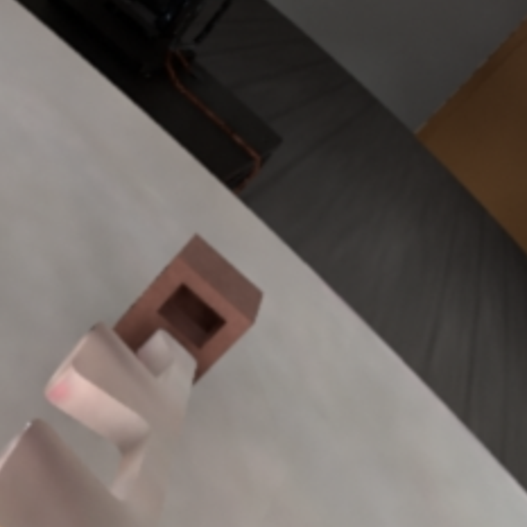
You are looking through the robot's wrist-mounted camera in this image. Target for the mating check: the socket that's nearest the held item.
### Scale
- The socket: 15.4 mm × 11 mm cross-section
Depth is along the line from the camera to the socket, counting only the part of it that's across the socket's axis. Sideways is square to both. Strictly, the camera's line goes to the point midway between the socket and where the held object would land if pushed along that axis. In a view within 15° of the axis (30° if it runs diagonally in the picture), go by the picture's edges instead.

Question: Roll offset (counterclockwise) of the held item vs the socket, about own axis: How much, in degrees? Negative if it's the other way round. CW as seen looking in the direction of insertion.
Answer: -3
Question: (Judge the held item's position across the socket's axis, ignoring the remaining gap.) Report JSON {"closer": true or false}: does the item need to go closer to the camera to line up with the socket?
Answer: {"closer": true}
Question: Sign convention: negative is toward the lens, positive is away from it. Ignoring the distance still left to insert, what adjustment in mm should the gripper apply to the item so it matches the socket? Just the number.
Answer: -9.8
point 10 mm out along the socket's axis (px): (183, 329)
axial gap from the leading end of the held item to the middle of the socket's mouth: 6.5 mm
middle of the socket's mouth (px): (191, 316)
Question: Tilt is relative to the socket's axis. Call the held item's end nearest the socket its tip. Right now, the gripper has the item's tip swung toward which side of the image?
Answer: Left
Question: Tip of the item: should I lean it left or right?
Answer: Right.
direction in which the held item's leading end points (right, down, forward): [0.14, -0.31, 0.94]
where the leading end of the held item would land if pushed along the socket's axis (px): (173, 345)
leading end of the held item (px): (167, 354)
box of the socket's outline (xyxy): [156, 282, 227, 350]
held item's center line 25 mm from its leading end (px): (153, 396)
